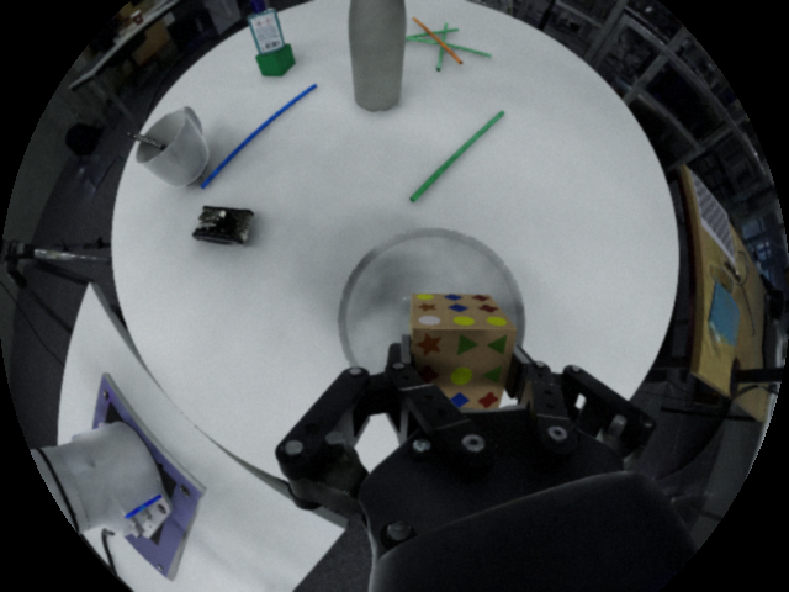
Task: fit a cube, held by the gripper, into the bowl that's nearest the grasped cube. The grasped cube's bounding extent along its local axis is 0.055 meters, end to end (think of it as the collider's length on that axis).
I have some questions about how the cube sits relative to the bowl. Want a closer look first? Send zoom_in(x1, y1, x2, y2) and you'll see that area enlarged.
zoom_in(200, 130, 550, 480)
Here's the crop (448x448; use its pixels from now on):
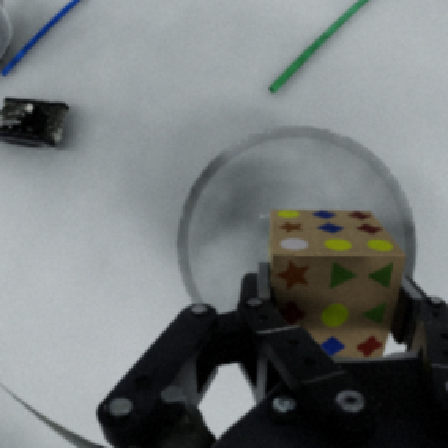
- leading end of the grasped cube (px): (317, 255)
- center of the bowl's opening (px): (304, 244)
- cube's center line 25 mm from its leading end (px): (324, 278)
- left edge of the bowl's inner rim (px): (181, 243)
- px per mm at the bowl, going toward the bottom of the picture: 1.7
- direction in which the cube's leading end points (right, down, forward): [0.04, -0.32, 0.95]

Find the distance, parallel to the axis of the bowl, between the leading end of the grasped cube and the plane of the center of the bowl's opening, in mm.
Unclear from nearly end-on: roughly 3 to 26 mm. A look from the side would help.
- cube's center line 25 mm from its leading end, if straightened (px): (329, 252)
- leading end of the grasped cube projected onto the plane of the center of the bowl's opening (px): (309, 257)

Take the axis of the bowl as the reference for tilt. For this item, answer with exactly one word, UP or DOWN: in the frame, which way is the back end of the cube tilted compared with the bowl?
DOWN

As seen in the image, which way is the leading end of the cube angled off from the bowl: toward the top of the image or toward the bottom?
top

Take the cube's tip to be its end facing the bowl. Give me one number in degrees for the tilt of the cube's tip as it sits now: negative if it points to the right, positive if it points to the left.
-4°

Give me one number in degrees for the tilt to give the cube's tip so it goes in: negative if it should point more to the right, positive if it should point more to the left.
+4°

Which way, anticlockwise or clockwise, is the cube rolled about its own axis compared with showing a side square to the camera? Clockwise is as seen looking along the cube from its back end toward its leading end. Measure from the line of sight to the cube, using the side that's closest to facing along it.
clockwise

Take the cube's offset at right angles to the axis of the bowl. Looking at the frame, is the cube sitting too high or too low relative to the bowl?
Too low

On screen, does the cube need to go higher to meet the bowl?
Yes
